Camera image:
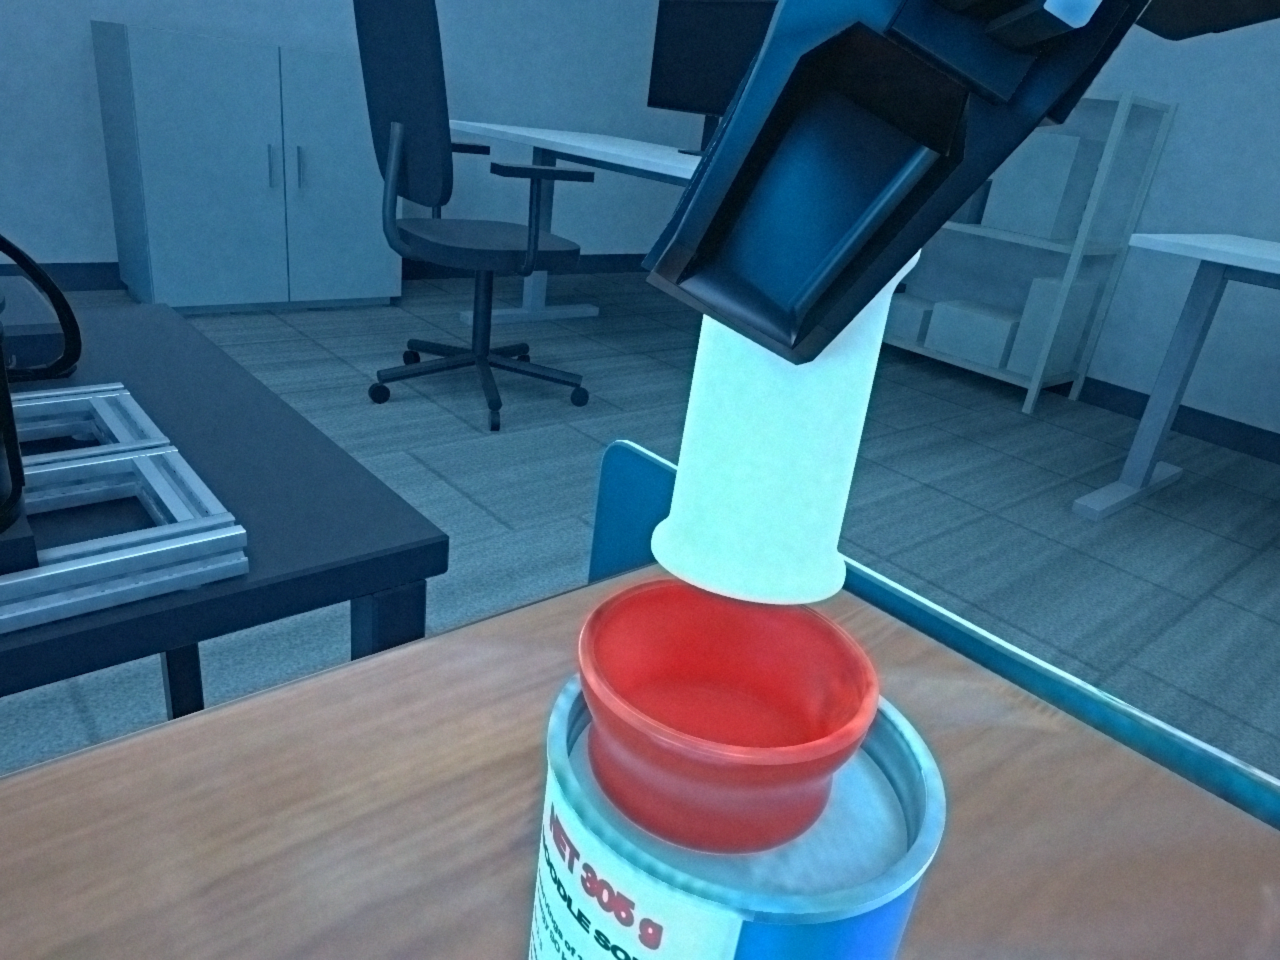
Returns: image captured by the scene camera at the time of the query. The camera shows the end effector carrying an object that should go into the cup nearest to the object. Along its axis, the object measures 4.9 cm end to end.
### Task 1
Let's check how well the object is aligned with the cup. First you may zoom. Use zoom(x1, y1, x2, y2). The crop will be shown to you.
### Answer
zoom(420, 290, 1040, 910)
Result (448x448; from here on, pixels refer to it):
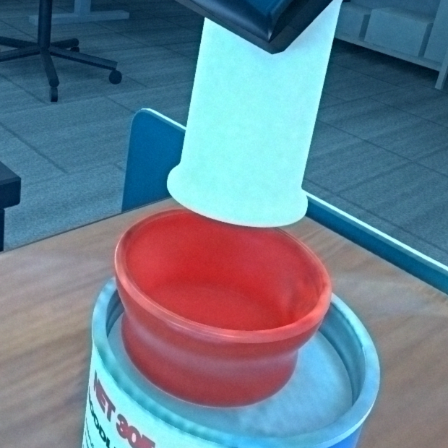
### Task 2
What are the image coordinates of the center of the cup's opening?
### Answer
(223, 261)
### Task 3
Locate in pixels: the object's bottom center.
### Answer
(235, 196)
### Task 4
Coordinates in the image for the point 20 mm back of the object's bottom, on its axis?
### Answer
(253, 104)
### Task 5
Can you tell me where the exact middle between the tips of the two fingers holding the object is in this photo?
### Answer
(221, 25)
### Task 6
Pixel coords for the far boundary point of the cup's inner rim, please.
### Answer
(232, 214)
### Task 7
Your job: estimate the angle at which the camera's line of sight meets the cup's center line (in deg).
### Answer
56
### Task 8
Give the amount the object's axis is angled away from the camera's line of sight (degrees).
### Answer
69
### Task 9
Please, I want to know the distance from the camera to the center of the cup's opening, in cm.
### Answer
14.0 cm
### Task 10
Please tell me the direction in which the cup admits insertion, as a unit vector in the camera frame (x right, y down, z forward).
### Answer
[-0.12, 0.91, 0.40]
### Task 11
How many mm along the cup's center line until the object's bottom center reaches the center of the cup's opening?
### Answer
16 mm
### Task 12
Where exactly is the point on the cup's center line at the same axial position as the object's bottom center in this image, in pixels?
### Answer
(235, 196)
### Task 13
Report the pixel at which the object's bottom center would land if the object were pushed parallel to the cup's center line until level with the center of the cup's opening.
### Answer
(222, 261)
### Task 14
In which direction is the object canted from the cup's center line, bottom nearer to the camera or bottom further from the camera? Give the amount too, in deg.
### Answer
6° nearer
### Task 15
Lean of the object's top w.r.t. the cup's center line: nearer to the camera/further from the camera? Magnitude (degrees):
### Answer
6° further
